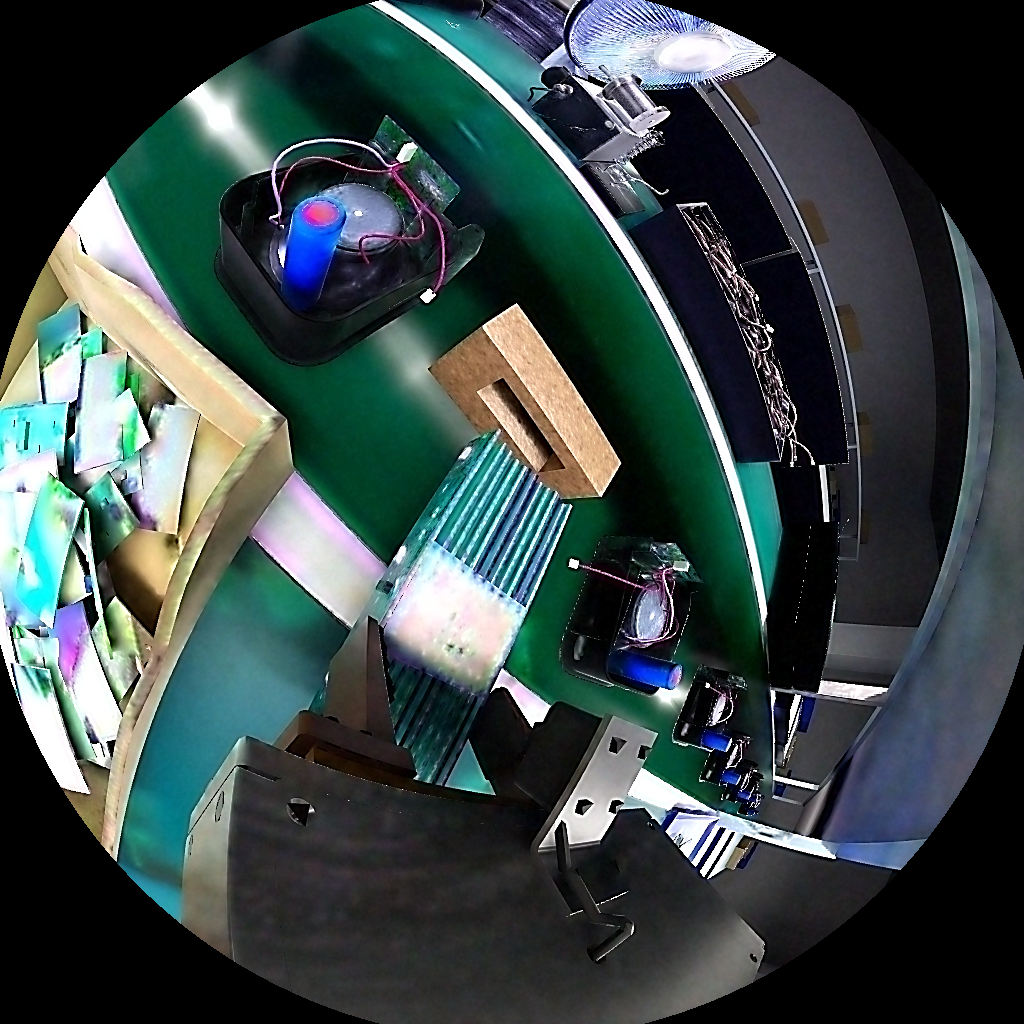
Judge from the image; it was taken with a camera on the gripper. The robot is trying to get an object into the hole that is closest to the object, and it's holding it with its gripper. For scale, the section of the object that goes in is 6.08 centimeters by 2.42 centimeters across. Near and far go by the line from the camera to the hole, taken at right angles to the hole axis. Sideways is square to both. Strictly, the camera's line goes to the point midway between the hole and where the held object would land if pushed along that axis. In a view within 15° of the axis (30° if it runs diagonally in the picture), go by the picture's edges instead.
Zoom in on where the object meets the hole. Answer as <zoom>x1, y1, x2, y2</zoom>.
<zoom>280, 250, 770, 740</zoom>
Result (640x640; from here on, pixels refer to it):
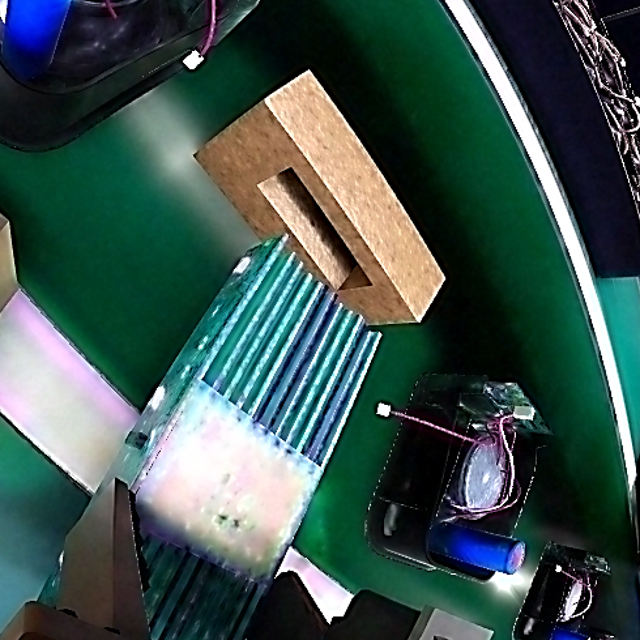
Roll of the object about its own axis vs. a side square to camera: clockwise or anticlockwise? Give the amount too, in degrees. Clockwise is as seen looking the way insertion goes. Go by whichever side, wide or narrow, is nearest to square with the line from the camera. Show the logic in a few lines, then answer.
Across its leading end, its midline runs from (267, 239) to (362, 337)
Square to the camera, that would run from (251, 256) to (384, 326)
So it's rolled about 31° clockwise
Answer: clockwise, 31°
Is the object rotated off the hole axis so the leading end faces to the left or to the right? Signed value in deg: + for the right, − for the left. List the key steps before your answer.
Leading end at (318, 291)
50 mm back along its center line: (262, 396)
If it were straight, that would be at (243, 385)
The difference has a component of 22.1 px to the right
At about 2.81 px/mm, that's 22.1 / 2.81 = 7.9 mm
Its back end leans asin(7.9 / 50) = 9° that way, so its leading end points to the left
Answer: -9
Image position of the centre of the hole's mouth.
(316, 234)
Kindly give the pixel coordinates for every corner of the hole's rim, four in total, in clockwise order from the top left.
(256, 185), (291, 166), (375, 285), (336, 291)
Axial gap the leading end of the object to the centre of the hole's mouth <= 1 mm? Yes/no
no
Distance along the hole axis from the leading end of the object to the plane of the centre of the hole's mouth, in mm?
21.7 mm
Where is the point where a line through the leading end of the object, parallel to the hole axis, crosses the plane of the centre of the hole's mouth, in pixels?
(345, 257)
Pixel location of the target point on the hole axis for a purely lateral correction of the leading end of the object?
(287, 266)
